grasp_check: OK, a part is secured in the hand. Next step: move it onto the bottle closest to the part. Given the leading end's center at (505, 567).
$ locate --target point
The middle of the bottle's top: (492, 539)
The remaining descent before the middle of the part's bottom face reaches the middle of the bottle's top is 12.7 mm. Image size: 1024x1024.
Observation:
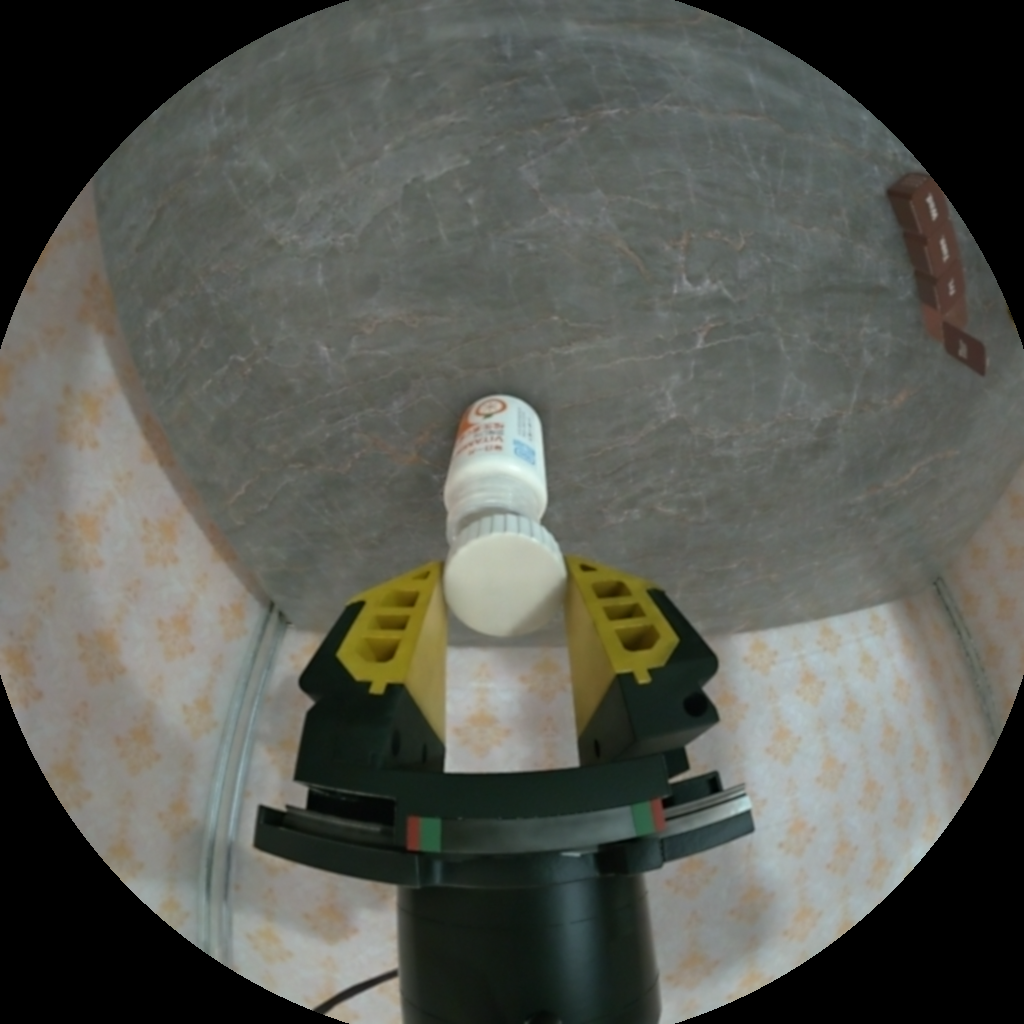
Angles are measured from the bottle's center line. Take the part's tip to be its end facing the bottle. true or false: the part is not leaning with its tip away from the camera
false
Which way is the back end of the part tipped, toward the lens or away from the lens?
Toward the lens
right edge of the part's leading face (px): (562, 569)
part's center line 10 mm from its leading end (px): (504, 582)
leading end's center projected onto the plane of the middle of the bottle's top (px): (505, 541)
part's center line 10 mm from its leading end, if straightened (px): (504, 590)
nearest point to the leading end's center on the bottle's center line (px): (490, 566)
